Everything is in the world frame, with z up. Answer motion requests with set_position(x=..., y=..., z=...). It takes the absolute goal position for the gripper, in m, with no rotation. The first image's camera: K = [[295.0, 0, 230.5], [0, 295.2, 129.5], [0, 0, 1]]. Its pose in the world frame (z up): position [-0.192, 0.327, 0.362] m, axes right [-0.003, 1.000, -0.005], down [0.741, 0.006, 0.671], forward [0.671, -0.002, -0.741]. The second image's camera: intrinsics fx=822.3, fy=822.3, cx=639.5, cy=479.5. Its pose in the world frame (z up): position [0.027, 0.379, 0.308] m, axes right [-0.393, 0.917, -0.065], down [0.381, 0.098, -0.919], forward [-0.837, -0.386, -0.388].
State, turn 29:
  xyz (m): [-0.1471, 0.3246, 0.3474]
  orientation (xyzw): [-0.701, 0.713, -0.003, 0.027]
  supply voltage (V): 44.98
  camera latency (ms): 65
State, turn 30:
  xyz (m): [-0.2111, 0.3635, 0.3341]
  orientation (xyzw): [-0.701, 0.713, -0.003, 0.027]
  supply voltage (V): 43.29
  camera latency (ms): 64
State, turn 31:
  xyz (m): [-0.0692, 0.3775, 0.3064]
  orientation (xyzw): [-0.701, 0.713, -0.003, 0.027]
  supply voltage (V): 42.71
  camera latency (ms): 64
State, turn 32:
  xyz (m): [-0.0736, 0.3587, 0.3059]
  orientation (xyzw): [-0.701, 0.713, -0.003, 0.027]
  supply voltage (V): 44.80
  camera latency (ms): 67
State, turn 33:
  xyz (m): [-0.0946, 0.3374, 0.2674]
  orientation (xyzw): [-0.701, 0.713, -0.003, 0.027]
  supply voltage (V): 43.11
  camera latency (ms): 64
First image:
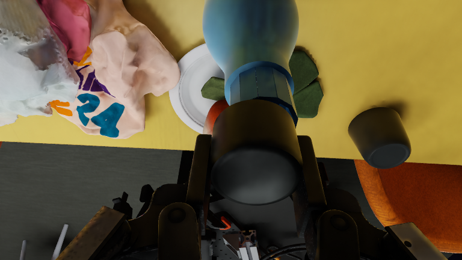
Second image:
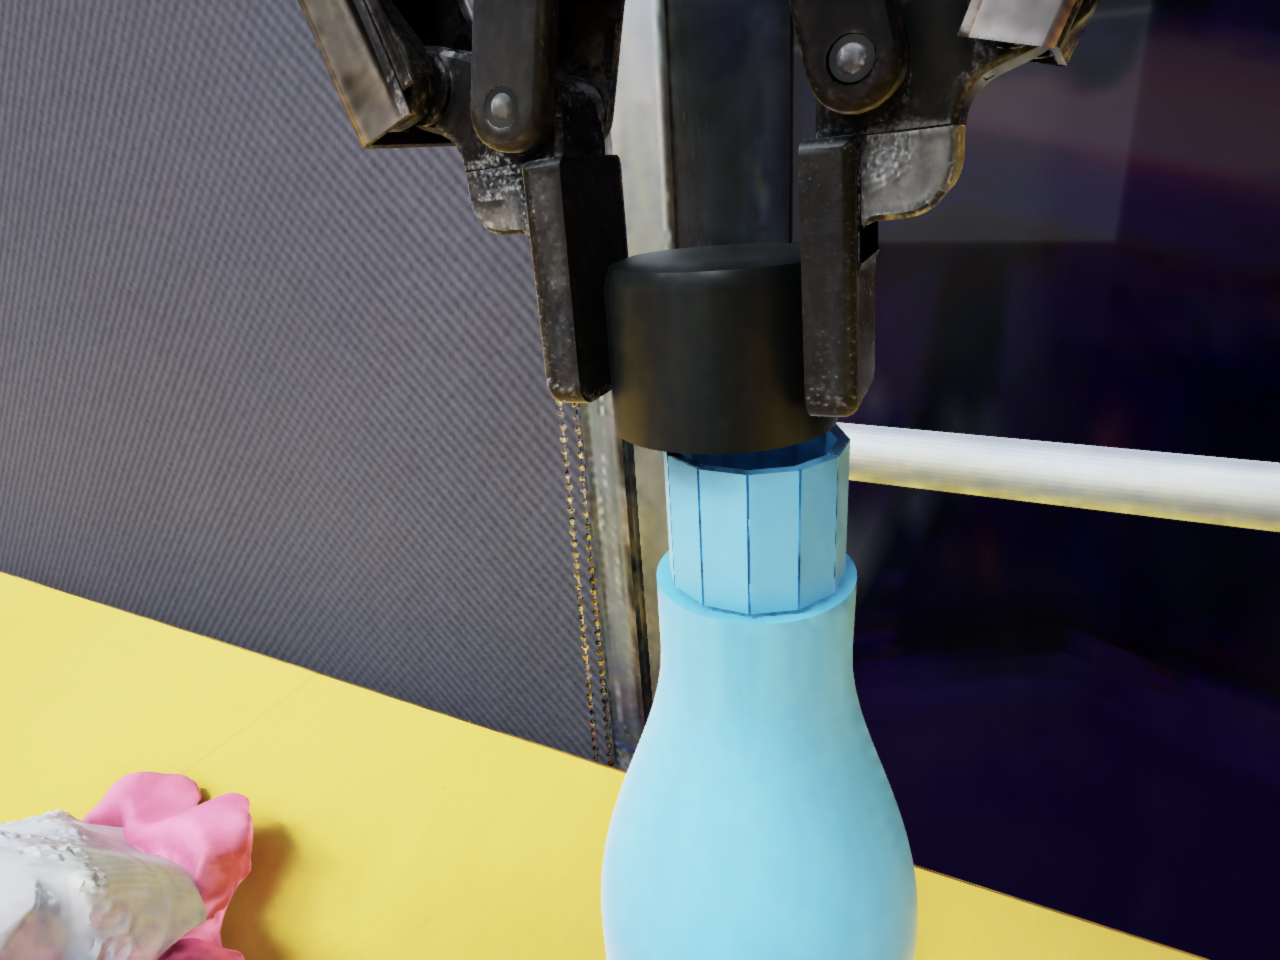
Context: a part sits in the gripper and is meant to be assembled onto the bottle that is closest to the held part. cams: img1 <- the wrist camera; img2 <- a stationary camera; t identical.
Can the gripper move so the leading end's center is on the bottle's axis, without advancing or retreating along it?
set_position(x=-0.0968, y=0.3419, z=0.2674)

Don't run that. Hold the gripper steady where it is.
set_position(x=-0.0946, y=0.3374, z=0.2674)

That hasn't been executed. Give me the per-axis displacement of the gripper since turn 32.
[-0.0210, -0.0213, -0.0385]
